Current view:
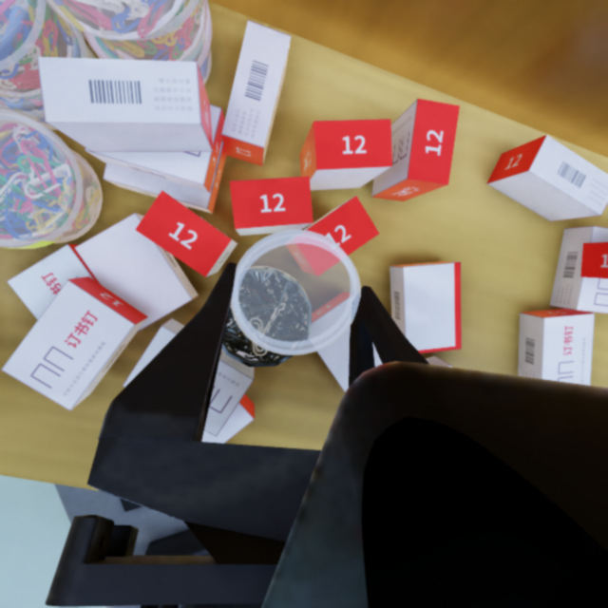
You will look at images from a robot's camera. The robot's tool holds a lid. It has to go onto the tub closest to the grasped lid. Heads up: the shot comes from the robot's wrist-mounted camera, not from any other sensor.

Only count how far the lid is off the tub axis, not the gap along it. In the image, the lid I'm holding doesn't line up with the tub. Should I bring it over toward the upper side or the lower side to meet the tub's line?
lower
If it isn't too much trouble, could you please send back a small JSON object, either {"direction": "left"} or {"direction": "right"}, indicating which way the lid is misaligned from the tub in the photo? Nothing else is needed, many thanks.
{"direction": "right"}
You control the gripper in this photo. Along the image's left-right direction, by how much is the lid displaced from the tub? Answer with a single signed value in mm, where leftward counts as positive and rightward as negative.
-14 mm
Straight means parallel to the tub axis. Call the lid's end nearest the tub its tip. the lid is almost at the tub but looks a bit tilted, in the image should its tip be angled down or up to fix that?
its tip should be angled down.
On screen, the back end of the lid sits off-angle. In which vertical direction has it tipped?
Down
